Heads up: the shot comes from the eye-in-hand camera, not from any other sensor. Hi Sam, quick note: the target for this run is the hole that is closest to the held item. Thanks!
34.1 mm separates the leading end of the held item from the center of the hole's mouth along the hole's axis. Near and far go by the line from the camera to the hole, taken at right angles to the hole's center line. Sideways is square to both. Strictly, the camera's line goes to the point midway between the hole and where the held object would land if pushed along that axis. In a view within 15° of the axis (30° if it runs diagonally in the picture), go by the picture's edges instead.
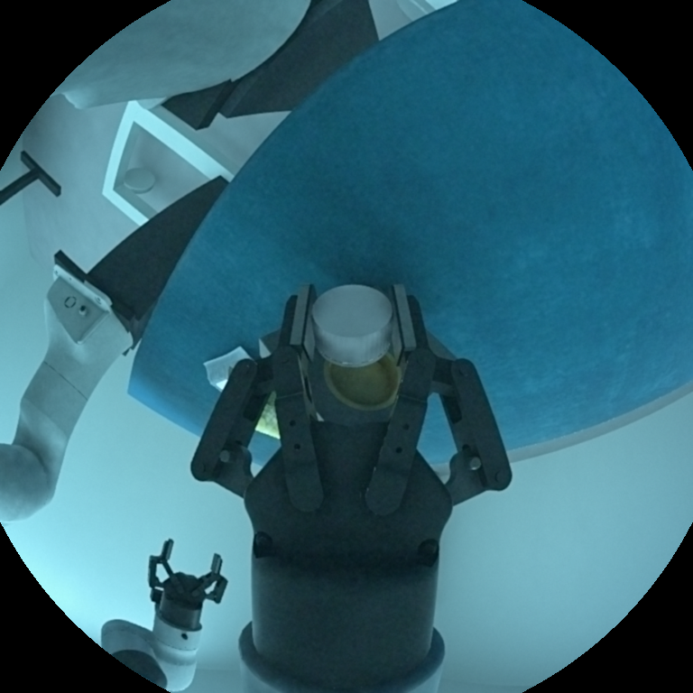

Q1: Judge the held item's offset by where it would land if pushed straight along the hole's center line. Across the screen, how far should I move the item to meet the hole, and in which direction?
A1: 14.8 mm to the right

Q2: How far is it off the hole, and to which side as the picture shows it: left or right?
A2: 14.8 mm to the left

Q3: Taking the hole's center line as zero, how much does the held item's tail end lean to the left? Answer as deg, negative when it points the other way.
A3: 14

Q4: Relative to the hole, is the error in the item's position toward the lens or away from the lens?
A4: Toward the lens

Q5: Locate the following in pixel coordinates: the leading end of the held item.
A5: (353, 337)

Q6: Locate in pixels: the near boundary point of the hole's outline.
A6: (352, 402)

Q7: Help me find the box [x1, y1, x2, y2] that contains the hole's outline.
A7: [329, 344, 398, 405]

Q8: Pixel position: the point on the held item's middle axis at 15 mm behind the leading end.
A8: (352, 317)

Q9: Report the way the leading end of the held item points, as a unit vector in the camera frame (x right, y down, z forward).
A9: [0.04, 0.66, 0.75]

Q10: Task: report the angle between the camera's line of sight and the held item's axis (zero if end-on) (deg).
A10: 43

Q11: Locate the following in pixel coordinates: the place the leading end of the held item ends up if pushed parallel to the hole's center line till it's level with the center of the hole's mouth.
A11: (340, 370)
